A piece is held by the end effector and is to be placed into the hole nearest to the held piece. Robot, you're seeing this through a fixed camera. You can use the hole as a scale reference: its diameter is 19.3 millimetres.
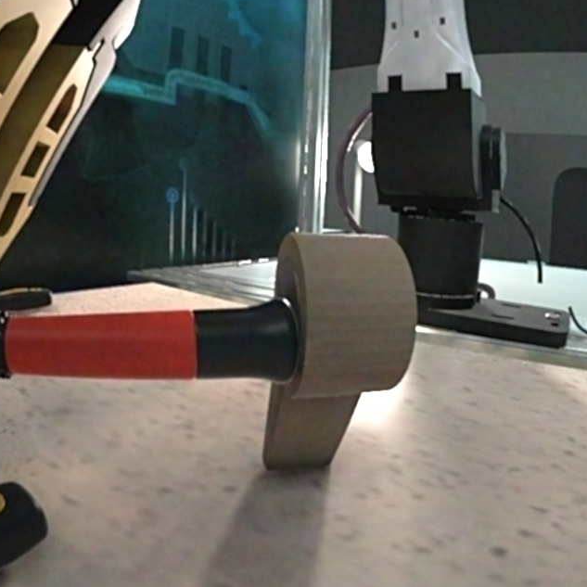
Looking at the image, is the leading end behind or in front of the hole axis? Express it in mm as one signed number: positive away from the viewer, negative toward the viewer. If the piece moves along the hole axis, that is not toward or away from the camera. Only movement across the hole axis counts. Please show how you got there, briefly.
Leading end at [288, 340], hole at [287, 315]
Gap along the axis ≈ 0.8 mm
Pushed straight in, it lands at [292, 340]
Its miss has a component of 4.9 px toward the viewer
Scale that way ≈ 1.11 px/mm
Offset = 4.9 / 1.11 = 4.4 mm
So: -4.4
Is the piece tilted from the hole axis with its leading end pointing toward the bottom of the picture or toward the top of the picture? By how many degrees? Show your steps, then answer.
Leading end at [288, 340]
30 mm back along its center line: [117, 346]
If it were straight, that would be at [120, 340]
The difference has a component of 5.2 px toward the bottom of the picture
At about 5.83 px/mm, that's 5.2 / 5.83 = 0.9 mm
Its back end leans asin(0.9 / 30) = 2° that way, so its leading end points toward the top of the picture
So: 2 degrees up
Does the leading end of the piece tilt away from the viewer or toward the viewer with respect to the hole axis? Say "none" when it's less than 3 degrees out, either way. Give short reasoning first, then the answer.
If it were straight, the piece would be seen about 78° from end-on
It's seen about 72° from end-on
Its back end leans 78 - 72 = 6° toward the viewer, so its leading end points away from the viewer
So: Away
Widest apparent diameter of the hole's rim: 101 px
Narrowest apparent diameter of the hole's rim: 21 px
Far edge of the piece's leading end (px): [275, 339]
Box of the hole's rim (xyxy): [278, 264, 298, 366]
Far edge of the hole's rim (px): [278, 316]
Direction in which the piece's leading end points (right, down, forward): [0.94, 0.00, 0.34]
